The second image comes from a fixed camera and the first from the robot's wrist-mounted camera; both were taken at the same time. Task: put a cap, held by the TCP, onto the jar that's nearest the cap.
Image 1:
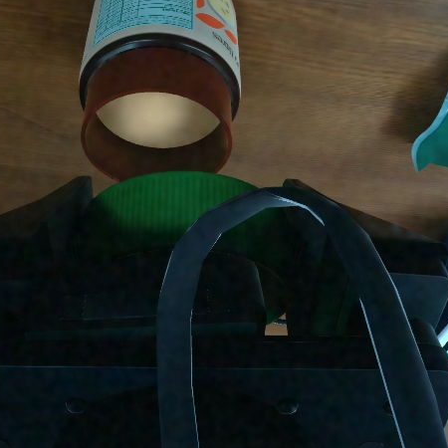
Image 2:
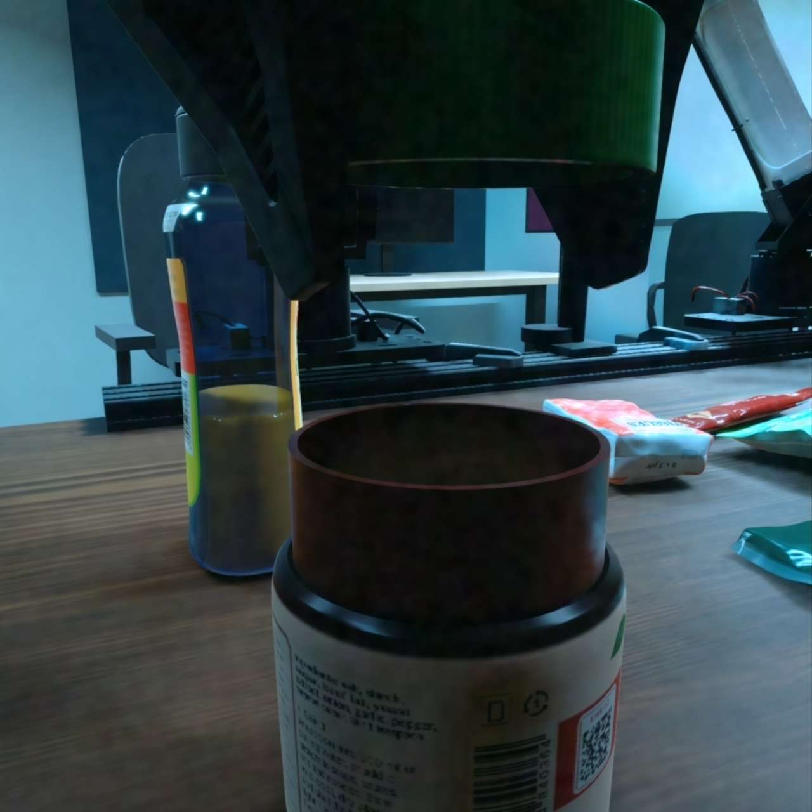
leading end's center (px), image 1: (184, 234)
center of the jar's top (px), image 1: (156, 145)
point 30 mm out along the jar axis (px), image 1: (152, 207)
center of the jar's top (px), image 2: (446, 436)
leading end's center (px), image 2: (470, 177)
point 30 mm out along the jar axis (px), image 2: (447, 273)
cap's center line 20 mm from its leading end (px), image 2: (473, 65)
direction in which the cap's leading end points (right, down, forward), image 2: [-0.01, 0.97, 0.23]
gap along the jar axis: 4.8 cm
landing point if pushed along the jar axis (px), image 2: (467, 417)
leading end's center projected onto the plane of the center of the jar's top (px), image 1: (187, 127)
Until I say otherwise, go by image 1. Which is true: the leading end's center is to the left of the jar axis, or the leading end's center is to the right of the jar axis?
right
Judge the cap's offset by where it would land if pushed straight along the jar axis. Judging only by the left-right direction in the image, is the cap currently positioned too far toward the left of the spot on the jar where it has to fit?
No
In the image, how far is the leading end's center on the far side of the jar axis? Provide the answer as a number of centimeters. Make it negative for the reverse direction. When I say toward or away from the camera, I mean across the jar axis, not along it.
-1.1
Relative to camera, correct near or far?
Far
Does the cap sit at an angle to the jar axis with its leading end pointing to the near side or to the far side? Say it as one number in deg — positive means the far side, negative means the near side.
-1
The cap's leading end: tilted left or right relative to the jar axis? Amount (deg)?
left, 1 degree
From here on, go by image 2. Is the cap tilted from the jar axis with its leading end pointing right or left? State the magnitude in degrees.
left, 1 degree
